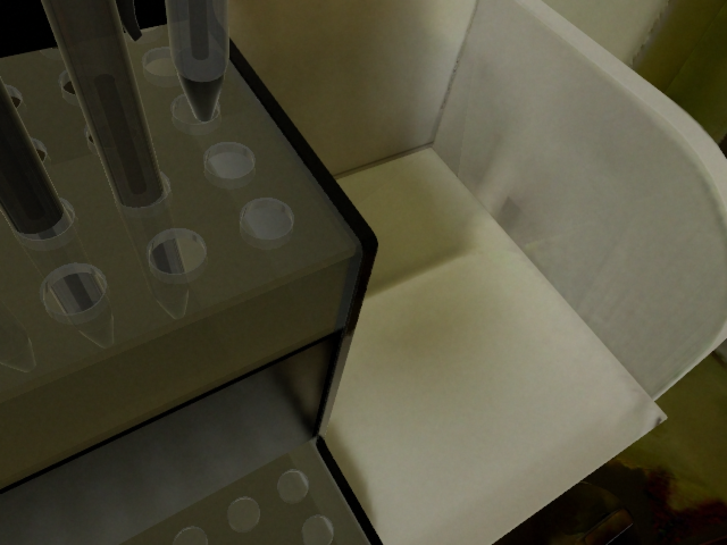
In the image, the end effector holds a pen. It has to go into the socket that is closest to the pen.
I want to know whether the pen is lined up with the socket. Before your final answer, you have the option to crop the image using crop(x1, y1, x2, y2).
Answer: crop(90, 0, 350, 260)
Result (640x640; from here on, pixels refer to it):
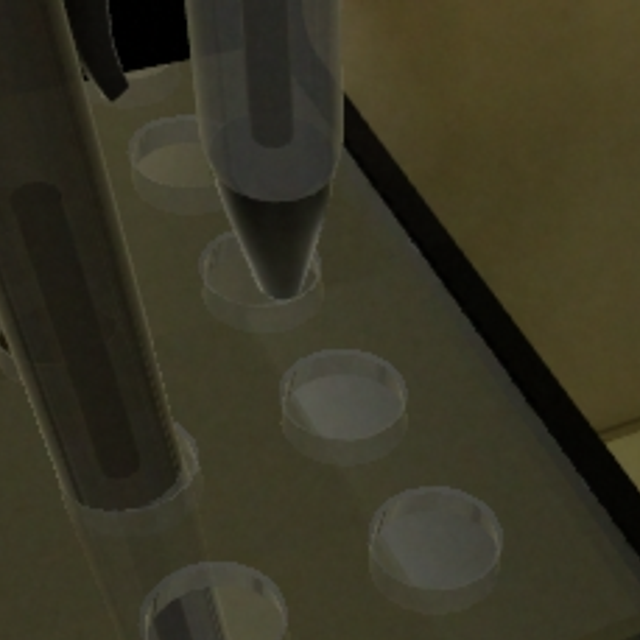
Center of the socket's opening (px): (343, 394)
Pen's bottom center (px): (281, 290)
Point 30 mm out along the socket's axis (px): (328, 115)
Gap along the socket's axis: 14 mm
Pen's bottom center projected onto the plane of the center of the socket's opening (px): (291, 403)
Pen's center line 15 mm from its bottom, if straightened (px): (266, 140)

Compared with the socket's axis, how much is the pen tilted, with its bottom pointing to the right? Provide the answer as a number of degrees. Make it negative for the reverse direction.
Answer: -1.5

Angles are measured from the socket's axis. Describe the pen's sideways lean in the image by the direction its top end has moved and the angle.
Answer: Right, 1.5°

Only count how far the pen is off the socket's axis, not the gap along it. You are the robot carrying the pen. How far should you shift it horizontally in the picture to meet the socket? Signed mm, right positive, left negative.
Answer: +5 mm

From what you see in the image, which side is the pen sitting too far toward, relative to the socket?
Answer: The left

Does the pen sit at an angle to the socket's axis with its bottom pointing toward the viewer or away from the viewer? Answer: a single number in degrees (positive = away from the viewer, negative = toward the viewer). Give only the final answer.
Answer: 6.7
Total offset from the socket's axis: 5 mm
